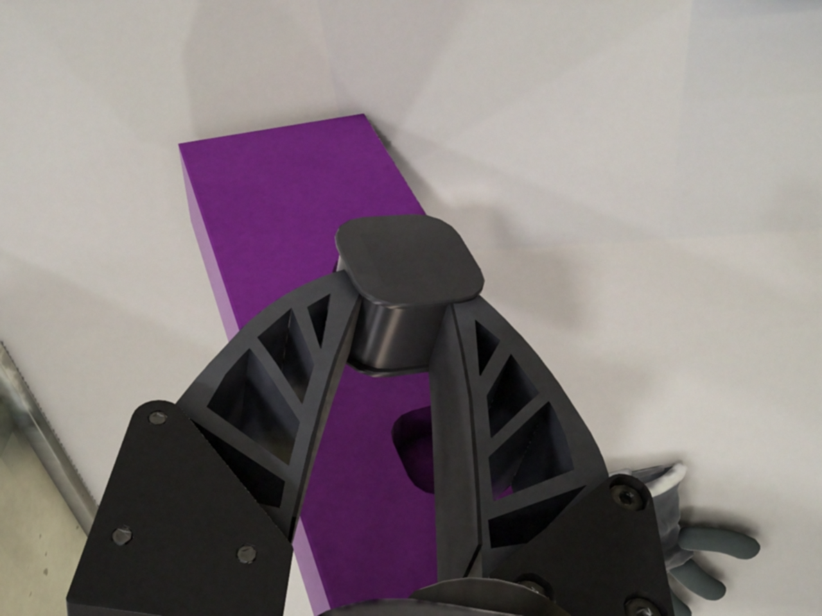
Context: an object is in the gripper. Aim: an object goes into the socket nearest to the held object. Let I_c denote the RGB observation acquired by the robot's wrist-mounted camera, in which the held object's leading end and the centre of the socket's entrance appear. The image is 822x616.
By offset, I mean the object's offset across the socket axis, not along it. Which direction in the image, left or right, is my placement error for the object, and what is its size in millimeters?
Left, 16 mm
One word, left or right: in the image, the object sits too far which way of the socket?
left
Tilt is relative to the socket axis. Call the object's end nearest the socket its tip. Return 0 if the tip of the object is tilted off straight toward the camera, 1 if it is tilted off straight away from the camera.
0
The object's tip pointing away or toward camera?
toward
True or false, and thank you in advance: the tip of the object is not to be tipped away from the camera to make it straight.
False
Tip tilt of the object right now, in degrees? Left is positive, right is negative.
+9.5°
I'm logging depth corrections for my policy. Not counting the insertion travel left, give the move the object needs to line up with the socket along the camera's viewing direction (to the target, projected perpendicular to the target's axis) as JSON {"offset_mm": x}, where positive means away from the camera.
{"offset_mm": 8}
